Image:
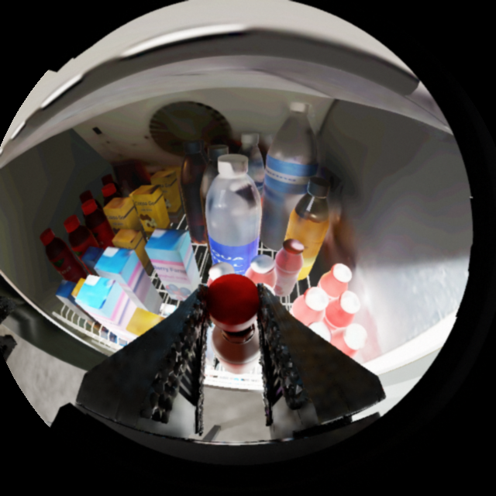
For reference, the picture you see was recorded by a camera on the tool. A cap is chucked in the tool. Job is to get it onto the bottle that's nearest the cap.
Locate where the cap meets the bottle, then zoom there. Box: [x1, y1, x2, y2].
[170, 260, 270, 360]
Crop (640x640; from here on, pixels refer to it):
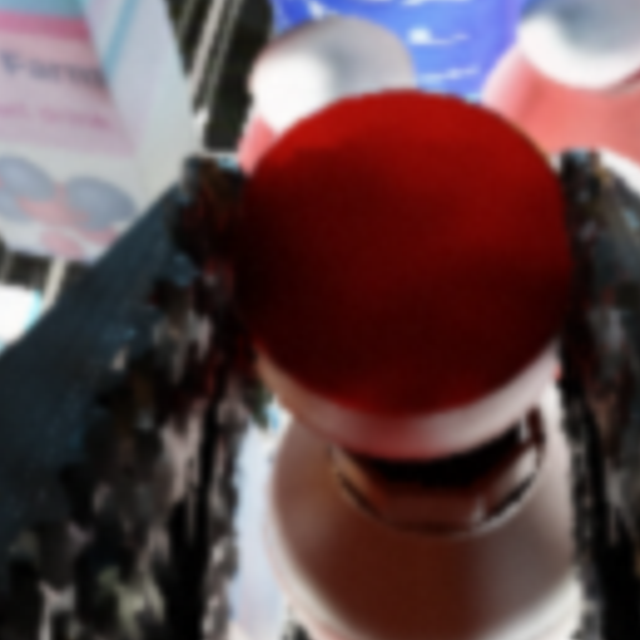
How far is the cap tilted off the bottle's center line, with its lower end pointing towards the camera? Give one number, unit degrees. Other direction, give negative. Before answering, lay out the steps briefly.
Lower end at [406, 297]
10 mm back along its center line: [404, 263]
If it were straight, that would be at [403, 244]
The difference has a component of 18.3 px towards the camera
At about 10.13 px/mm, that's 18.3 / 10.13 = 1.8 mm
Its upper end leans asin(1.8 / 10) = 10° that way, so its lower end points away from the camera
So: -10
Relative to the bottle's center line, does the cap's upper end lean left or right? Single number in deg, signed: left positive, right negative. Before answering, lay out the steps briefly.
Lower end at [406, 297]
10 mm back along its center line: [404, 263]
If it were straight, that would be at [403, 244]
The difference has a component of 0.0 px left
At about 11.81 px/mm, that's 0.0 / 11.81 = 0.0 mm
Its upper end leans asin(0.0 / 10) = 0° that way
So: 0
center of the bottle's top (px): [433, 398]
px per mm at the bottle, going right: 9.0
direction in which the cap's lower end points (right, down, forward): [-0.05, 0.57, 0.82]
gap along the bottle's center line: 26.1 mm
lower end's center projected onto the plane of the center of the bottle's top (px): [413, 400]
